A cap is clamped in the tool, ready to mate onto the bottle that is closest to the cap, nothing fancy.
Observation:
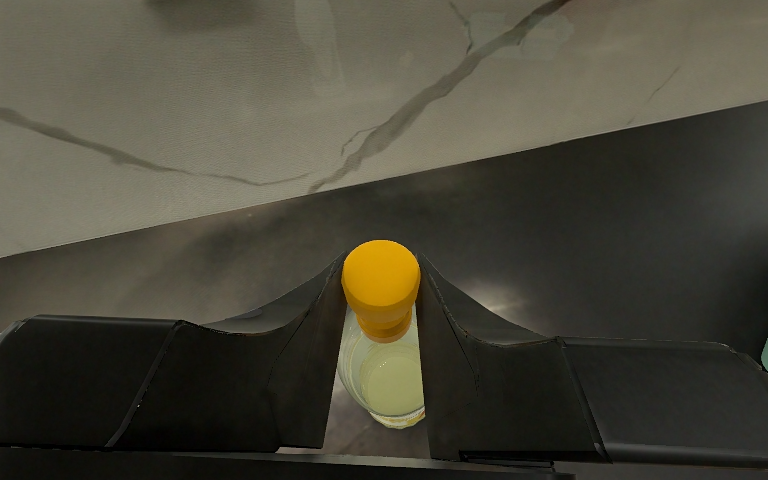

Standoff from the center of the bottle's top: 26.4 mm
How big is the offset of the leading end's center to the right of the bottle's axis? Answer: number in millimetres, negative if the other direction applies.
0.6
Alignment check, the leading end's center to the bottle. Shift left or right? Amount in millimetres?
Left, 0.6 mm
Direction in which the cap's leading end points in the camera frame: [0.01, 0.55, 0.84]
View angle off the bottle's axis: 24°
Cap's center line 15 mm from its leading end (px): [380, 271]
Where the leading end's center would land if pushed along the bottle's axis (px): [384, 310]
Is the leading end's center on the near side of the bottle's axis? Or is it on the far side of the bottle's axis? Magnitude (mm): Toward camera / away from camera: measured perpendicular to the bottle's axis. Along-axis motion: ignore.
Near side, 3.4 mm
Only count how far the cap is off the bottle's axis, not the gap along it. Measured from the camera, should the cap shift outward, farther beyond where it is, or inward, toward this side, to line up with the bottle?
Outward
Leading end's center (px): [381, 287]
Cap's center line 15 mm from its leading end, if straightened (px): [378, 270]
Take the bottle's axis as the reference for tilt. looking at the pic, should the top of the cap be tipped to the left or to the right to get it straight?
left
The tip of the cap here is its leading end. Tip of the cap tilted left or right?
Left
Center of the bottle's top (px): [382, 304]
